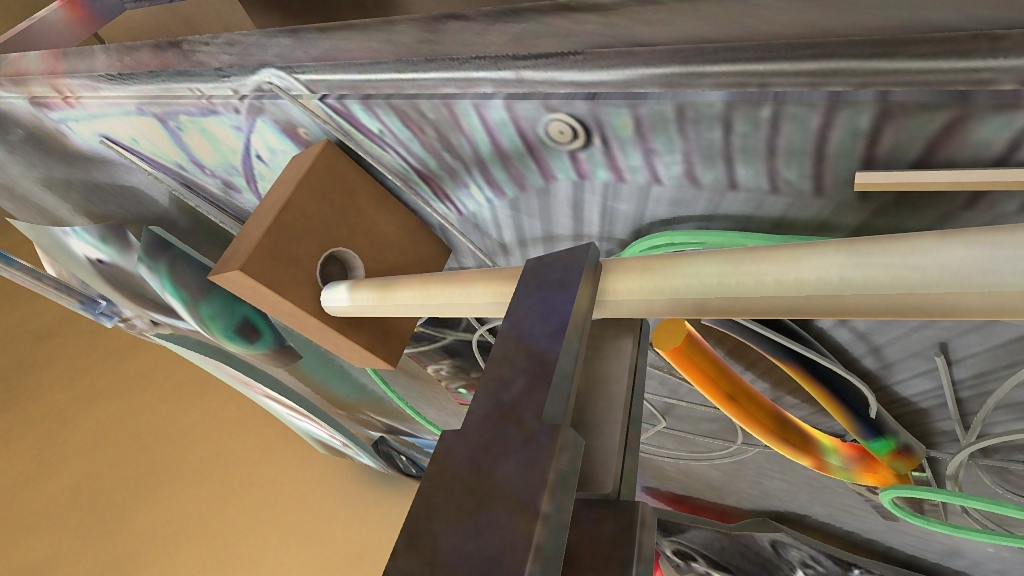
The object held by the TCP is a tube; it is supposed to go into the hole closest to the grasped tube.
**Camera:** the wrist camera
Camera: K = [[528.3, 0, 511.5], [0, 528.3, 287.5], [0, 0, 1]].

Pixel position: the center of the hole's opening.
[341, 273]
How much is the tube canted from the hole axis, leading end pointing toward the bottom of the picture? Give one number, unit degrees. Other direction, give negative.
-2
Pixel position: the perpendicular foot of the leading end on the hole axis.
[344, 273]
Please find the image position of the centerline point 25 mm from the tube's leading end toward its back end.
[369, 297]
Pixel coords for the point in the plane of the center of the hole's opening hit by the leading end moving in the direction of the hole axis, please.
[333, 298]
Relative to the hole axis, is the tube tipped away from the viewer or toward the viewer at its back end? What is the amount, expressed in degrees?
1° away
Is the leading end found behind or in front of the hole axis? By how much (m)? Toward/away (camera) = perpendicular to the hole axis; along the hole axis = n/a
0.0054 m in front
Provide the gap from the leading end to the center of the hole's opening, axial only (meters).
0.0022
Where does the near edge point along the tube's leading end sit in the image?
[319, 301]
